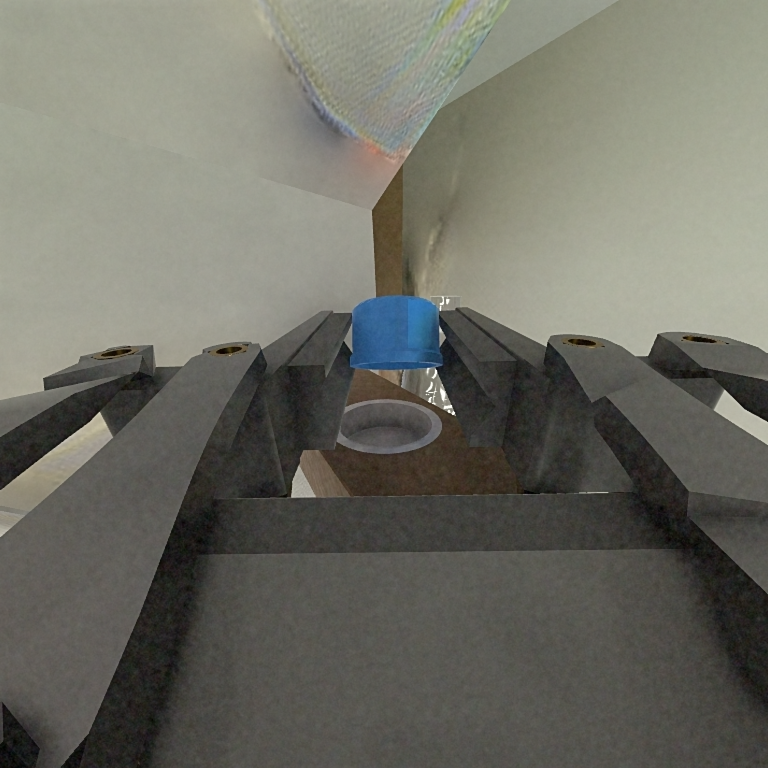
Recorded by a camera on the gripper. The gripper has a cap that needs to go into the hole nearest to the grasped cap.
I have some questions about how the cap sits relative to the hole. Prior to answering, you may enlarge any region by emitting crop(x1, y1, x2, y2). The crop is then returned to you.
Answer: crop(330, 260, 550, 480)
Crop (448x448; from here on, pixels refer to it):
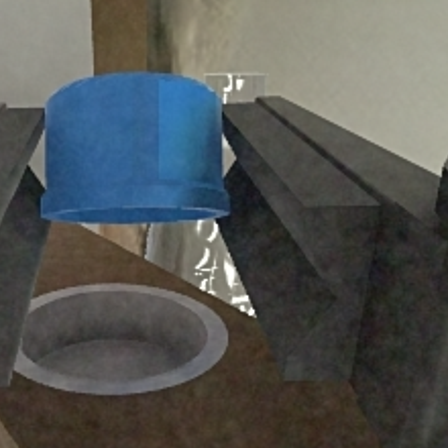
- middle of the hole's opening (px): (111, 328)
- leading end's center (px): (134, 216)
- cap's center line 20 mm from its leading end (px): (132, 103)
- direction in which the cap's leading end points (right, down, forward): [0.01, 1.00, -0.03]
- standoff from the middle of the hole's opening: 24.3 mm
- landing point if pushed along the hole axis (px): (133, 339)
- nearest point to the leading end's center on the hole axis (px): (110, 210)
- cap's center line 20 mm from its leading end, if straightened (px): (135, 99)
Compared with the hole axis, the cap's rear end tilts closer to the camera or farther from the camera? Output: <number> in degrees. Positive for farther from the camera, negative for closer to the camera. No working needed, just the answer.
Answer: +22
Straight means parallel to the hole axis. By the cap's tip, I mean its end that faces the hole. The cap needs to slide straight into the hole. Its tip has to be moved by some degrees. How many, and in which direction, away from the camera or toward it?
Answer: 22 degrees, away from the camera.
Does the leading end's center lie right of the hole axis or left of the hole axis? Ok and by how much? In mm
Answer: right, 4.2 mm
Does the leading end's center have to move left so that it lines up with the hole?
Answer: yes
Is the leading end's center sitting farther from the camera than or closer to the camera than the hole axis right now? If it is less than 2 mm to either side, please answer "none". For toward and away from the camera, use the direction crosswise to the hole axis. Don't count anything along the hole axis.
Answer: closer
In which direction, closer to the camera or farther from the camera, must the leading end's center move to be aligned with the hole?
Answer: farther
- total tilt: 22°
